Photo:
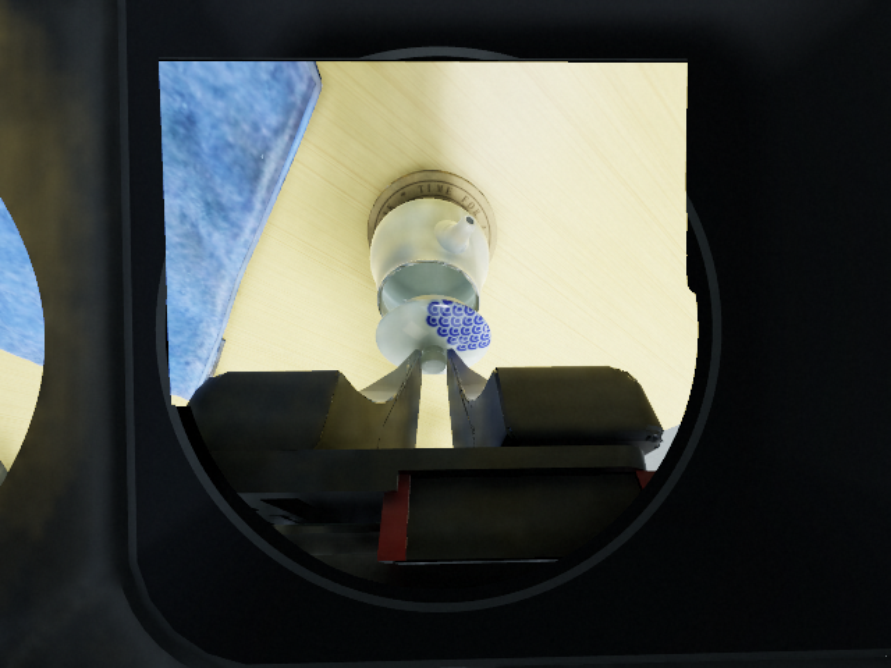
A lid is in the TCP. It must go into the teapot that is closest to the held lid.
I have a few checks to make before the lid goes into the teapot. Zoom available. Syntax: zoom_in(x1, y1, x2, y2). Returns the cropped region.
zoom_in(320, 210, 520, 410)
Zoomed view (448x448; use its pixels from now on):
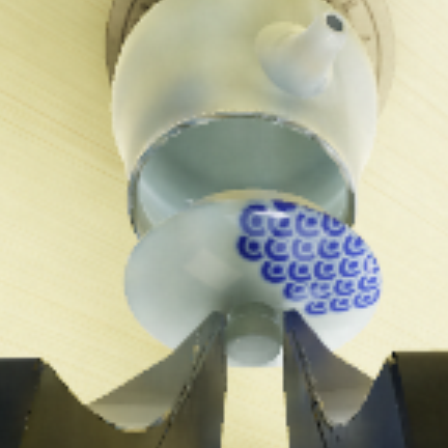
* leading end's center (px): [253, 262]
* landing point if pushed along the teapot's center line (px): [254, 224]
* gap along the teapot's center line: 15 mm
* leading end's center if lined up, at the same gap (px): [241, 251]
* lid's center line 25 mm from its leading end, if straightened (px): [253, 335]
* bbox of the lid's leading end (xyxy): [153, 186, 353, 322]
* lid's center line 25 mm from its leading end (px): [252, 341]

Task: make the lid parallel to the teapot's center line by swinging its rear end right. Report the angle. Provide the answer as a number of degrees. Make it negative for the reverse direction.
0
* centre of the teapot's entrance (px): [242, 213]

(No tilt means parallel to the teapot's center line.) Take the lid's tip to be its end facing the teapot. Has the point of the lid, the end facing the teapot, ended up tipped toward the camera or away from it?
Toward the camera

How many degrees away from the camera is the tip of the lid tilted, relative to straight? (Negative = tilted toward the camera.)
-5°

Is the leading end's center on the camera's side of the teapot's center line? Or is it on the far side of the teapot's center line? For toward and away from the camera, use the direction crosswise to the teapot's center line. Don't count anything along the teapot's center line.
far side

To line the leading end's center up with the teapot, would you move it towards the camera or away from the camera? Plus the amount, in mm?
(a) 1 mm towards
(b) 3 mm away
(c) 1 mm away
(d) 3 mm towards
d
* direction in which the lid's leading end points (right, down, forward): [-0.01, -0.75, 0.66]
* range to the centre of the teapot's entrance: 18.0 cm
